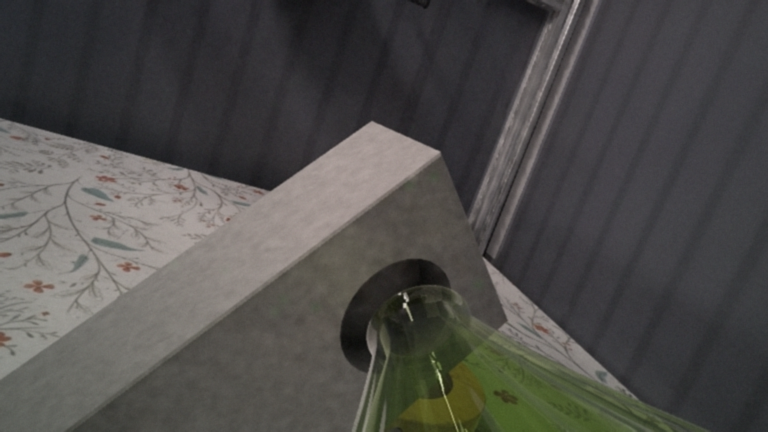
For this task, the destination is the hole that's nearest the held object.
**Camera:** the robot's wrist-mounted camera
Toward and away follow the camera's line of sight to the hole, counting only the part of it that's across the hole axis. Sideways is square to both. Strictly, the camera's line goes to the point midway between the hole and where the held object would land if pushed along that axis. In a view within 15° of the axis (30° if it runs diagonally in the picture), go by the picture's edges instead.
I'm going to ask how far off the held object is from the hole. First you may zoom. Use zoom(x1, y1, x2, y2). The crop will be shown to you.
zoom(230, 82, 580, 432)
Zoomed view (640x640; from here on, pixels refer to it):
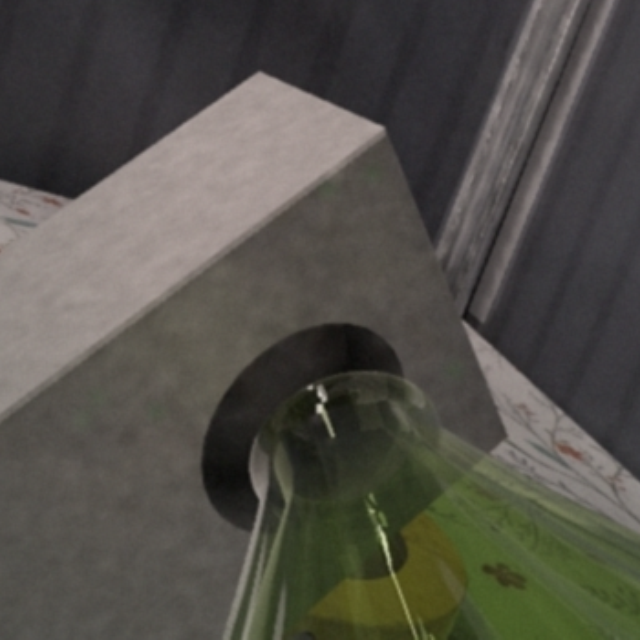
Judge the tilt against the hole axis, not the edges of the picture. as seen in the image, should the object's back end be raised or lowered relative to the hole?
it should be raised.
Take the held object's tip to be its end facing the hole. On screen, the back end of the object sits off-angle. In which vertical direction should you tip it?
Up
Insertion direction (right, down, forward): [-0.50, -0.36, 0.79]
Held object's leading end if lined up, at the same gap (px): (353,474)
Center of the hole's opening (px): (308,431)
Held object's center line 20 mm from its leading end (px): (383,542)
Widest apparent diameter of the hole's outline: 240 px
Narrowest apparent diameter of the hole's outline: 167 px
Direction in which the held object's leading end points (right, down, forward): [-0.23, -0.50, 0.83]
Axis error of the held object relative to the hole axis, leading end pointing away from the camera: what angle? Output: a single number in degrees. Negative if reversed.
5
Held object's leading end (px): (343,444)
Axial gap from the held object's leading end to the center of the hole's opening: 13.5 mm
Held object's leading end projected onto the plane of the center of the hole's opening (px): (298,402)
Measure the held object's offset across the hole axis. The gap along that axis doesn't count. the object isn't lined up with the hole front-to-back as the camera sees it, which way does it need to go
back, away from the camera
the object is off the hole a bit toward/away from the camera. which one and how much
toward, 6.5 mm
